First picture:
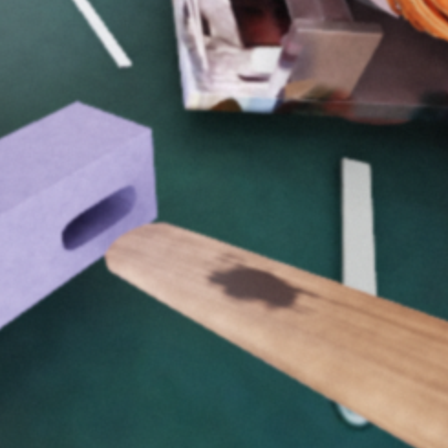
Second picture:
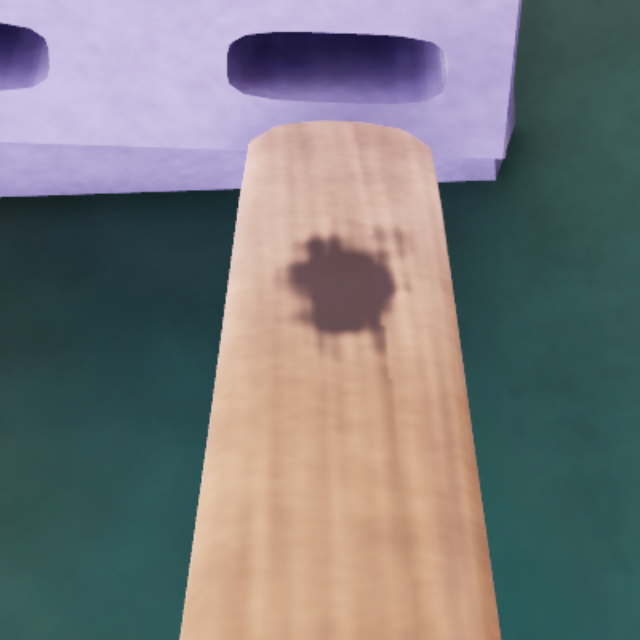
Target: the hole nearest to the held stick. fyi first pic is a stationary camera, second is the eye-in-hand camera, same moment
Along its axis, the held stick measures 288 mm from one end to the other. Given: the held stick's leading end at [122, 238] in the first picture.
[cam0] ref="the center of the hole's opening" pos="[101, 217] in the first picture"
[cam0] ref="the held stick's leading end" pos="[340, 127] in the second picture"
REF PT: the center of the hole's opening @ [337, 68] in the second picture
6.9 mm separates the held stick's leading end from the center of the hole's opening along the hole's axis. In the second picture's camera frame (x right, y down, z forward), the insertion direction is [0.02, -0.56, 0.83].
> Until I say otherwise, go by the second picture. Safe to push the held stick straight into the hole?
No. Swing the held stick's rear end 5.4° to the far side, pivoting on its leading end. Move the held stick 4 mm to the near side. Then guide it straight in.
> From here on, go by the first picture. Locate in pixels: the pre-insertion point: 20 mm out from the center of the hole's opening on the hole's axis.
[156, 246]
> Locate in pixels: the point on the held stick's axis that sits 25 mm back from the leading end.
[195, 271]
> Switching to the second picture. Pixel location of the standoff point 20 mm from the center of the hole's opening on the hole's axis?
[336, 159]
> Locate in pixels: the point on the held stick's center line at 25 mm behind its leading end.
[340, 233]
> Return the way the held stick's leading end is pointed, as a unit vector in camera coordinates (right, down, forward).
[0.02, -0.48, 0.88]
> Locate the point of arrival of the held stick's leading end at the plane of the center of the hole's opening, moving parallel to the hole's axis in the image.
[340, 96]
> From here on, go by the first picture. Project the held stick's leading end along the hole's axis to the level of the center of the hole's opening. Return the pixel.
[104, 228]
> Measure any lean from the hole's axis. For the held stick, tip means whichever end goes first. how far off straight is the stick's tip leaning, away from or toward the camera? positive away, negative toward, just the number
+4.2°
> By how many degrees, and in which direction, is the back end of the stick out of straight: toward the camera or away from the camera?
4.2°, toward the camera
